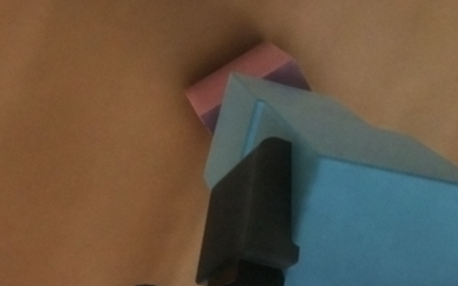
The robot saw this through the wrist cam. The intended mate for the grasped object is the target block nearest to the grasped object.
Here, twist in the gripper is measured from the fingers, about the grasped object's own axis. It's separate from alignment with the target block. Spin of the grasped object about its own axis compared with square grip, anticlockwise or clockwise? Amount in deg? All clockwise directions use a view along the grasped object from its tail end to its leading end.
8° anticlockwise
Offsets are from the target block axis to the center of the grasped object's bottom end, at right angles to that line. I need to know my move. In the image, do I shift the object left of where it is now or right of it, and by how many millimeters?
Right of it, 5.2 mm
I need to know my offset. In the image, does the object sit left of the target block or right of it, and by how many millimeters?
Left of it, 5.2 mm
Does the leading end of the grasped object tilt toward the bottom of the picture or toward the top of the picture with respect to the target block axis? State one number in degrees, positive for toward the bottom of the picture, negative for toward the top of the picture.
1
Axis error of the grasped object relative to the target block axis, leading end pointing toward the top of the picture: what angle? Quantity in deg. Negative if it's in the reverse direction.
-1
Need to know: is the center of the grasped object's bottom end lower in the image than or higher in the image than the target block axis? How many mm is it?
7.9 mm higher
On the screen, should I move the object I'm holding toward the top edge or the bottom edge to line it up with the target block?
bottom
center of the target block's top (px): (300, 173)
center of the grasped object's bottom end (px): (319, 193)
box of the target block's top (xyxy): [222, 98, 375, 238]
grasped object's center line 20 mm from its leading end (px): (358, 239)
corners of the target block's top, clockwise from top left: (256, 98), (375, 126), (338, 238), (222, 222)
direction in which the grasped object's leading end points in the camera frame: [-0.38, -0.36, 0.85]
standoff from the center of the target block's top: 29.5 mm
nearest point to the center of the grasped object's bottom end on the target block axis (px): (345, 226)
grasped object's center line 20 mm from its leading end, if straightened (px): (359, 240)
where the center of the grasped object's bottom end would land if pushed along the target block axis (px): (277, 145)
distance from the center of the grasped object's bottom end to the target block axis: 9.4 mm
